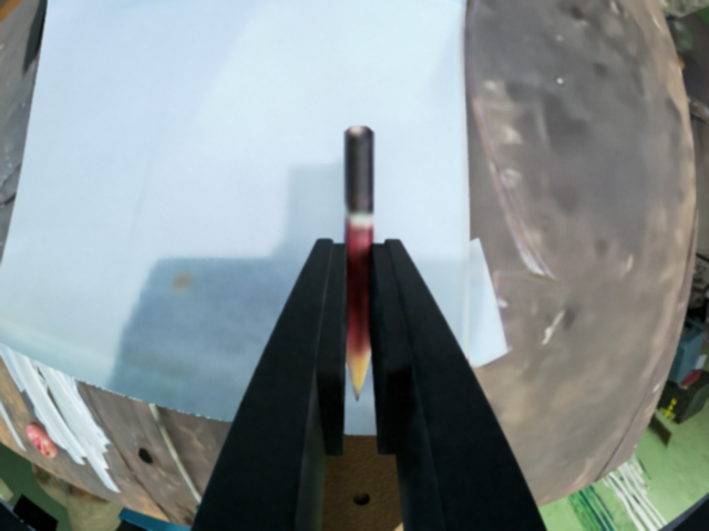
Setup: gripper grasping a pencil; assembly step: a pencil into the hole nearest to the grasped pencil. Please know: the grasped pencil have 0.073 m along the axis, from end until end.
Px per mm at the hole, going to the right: 2.6
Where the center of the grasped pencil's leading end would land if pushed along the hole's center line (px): (367, 502)
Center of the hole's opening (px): (361, 498)
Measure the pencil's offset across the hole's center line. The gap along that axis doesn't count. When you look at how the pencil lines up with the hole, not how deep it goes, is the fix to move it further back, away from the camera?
Yes
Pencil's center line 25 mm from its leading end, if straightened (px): (350, 322)
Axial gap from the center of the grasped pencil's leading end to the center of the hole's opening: 53.8 mm
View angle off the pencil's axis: 52.6 deg
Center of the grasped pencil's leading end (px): (357, 401)
